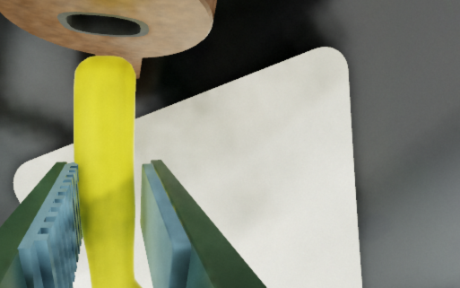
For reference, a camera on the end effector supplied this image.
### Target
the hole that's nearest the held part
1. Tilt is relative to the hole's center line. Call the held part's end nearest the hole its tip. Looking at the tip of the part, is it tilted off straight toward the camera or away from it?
Away
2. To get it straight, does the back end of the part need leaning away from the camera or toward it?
Away from the camera
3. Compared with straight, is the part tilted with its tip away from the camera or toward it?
It's tilted with its tip away from the camera.
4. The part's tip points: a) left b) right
a
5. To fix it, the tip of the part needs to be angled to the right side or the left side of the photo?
It needs to be angled to the right side.
